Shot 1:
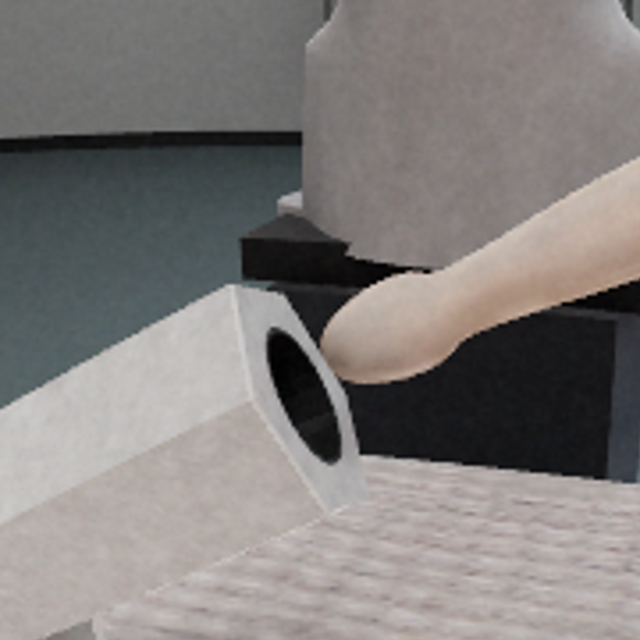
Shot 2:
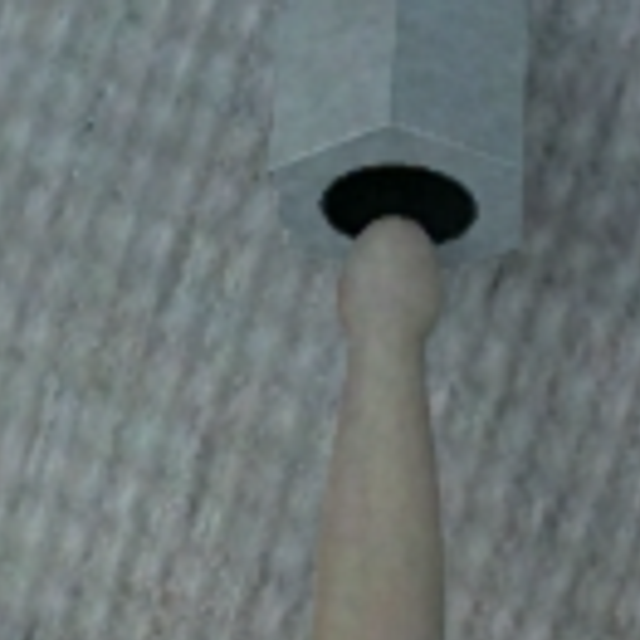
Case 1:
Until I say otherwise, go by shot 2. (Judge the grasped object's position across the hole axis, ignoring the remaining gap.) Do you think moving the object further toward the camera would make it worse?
Yes
